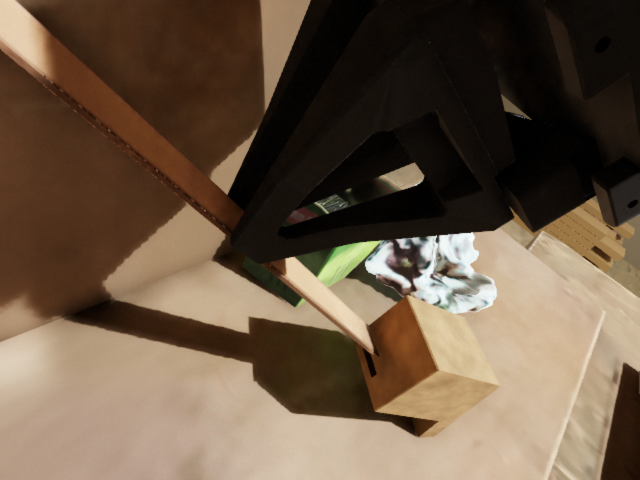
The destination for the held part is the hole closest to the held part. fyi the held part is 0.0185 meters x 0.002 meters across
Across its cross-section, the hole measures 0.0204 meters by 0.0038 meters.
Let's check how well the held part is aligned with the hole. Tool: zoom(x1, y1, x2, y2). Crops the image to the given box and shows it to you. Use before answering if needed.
zoom(230, 260, 410, 440)
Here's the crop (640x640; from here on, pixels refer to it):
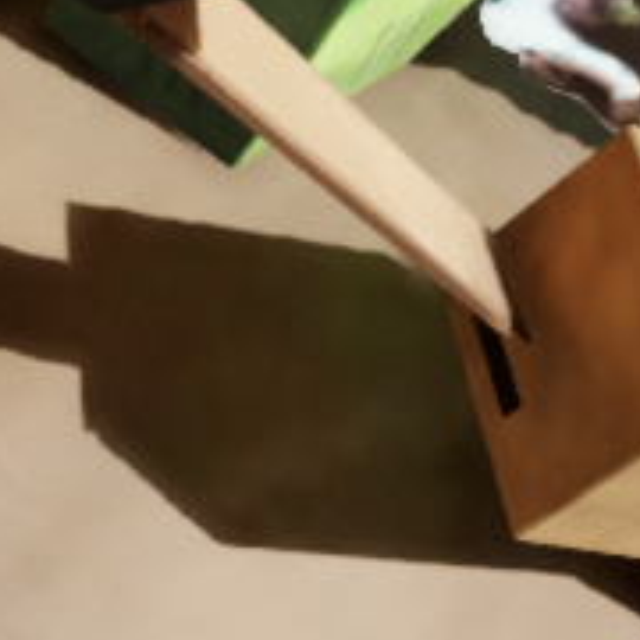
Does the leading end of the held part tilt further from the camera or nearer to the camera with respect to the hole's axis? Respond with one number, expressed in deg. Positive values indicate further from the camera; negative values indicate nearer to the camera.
15
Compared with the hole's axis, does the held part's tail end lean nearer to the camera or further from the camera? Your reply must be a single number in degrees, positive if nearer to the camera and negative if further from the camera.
15
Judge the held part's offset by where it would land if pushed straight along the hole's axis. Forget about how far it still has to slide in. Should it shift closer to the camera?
No
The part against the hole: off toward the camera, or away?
toward the camera
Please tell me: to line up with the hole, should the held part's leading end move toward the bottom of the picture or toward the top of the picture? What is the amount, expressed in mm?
8.1 mm down
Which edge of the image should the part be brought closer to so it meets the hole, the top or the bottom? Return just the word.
bottom
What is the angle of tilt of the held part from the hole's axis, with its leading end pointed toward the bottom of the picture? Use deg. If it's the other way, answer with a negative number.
13
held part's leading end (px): (506, 290)
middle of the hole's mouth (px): (492, 346)
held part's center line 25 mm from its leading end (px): (424, 218)
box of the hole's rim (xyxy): [465, 278, 522, 419]
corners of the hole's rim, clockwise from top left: (465, 291), (482, 278), (522, 405), (503, 419)
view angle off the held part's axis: 33 degrees
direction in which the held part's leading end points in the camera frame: [0.51, 0.54, 0.67]
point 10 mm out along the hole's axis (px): (442, 334)
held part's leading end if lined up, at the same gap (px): (475, 342)
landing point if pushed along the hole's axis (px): (523, 294)
